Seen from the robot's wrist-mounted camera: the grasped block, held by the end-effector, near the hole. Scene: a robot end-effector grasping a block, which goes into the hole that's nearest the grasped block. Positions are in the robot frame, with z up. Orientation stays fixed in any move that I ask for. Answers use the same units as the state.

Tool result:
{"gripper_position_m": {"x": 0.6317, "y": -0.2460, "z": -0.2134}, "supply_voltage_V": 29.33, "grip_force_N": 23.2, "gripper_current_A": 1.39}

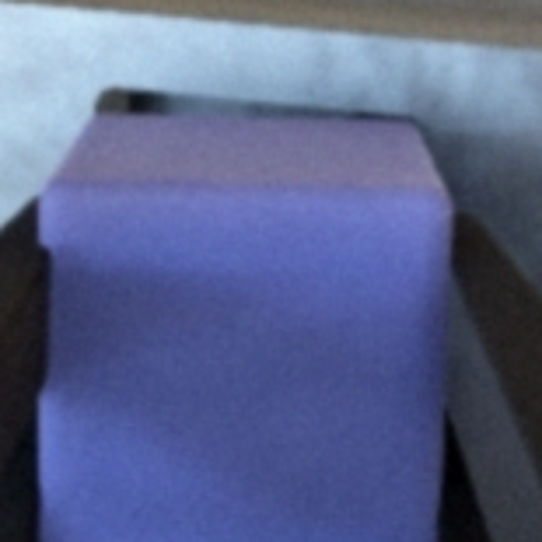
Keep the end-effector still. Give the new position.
{"x": 0.6317, "y": -0.2460, "z": -0.2134}
